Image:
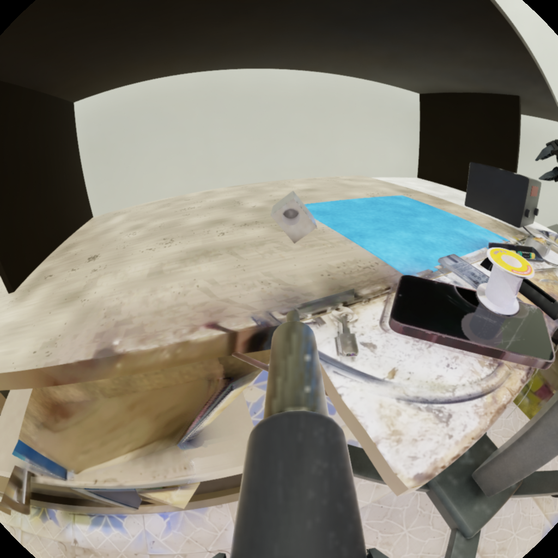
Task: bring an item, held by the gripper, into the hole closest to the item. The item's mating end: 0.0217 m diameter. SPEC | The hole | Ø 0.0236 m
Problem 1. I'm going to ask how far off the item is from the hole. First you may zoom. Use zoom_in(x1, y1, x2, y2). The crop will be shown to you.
zoom_in(120, 150, 460, 490)
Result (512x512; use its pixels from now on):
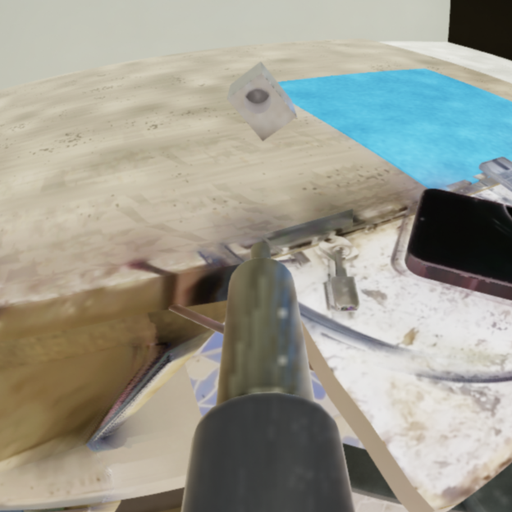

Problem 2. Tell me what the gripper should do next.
Swing the item's tail end 13° farther from the camera, pivoting on its leading end. Then push it straight in.

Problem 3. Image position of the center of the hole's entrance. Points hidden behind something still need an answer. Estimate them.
(257, 100)

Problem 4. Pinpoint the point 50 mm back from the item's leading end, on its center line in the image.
(263, 328)

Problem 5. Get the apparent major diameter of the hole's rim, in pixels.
27 px

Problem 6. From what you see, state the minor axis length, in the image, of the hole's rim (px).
26 px

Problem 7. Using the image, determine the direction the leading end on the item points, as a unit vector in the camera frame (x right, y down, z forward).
[0.03, -0.31, 0.95]

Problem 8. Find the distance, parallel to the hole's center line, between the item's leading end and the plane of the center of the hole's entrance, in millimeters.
Hard to tell from this far: roughly 196 to 231 mm. A closer look would settle it.

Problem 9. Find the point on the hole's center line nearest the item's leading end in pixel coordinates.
(259, 250)

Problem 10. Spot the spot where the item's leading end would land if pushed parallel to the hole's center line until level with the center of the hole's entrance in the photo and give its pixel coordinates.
(257, 100)

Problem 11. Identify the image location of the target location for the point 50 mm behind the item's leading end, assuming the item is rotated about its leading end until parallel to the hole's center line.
(260, 353)
